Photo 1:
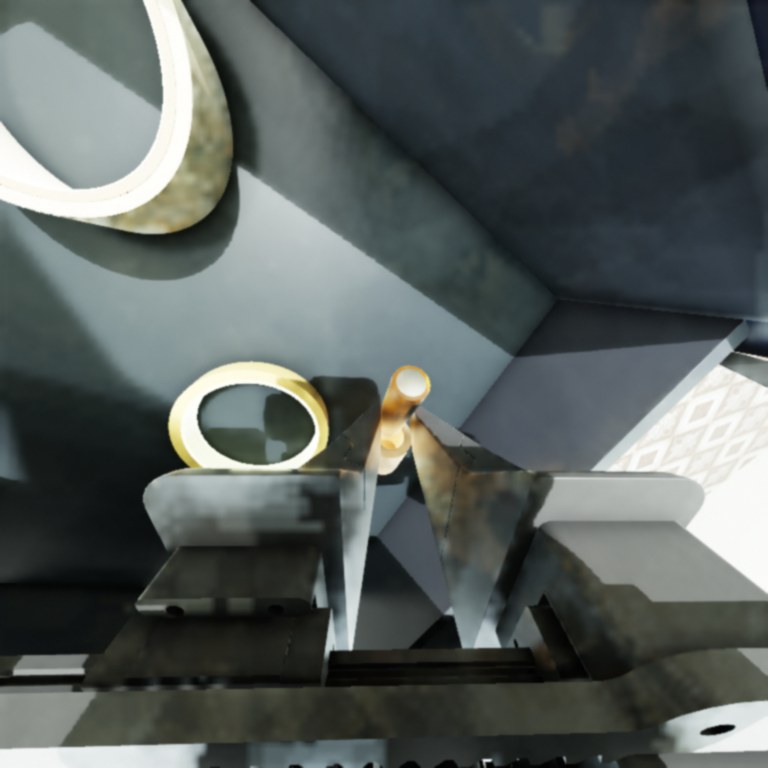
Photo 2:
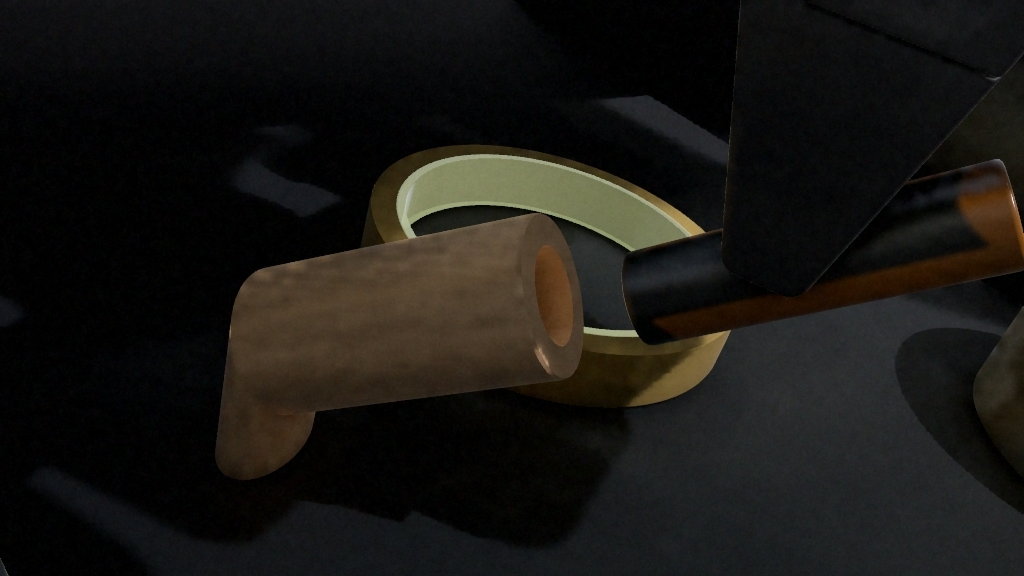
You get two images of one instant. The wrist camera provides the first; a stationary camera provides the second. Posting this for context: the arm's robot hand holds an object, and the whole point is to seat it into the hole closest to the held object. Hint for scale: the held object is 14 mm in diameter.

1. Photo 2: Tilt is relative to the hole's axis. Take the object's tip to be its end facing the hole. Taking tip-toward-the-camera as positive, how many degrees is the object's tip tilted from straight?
-4 degrees
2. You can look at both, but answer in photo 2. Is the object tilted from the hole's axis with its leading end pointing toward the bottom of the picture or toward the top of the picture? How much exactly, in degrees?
down, 4 degrees
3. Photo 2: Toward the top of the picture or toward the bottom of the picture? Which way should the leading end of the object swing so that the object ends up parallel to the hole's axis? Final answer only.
up
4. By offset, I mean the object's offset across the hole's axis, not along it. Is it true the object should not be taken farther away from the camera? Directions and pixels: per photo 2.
Yes
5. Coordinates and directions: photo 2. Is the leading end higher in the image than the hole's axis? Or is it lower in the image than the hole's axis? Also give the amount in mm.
lower, 2.5 mm
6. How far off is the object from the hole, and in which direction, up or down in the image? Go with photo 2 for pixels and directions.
2.5 mm down
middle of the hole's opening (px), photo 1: (391, 436)
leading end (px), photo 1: (388, 423)
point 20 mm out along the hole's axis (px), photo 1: (396, 423)
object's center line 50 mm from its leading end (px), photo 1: (411, 382)
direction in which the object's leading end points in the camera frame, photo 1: [-0.14, 0.44, 0.89]
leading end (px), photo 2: (631, 300)
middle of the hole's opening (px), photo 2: (554, 295)
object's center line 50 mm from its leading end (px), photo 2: (1012, 213)
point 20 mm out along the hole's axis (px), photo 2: (688, 273)
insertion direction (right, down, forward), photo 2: [-0.91, 0.16, 0.38]
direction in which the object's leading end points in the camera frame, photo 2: [-0.87, 0.22, 0.43]
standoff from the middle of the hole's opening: 10.4 mm
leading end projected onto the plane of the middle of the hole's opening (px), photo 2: (565, 311)
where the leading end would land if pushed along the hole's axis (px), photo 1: (386, 430)
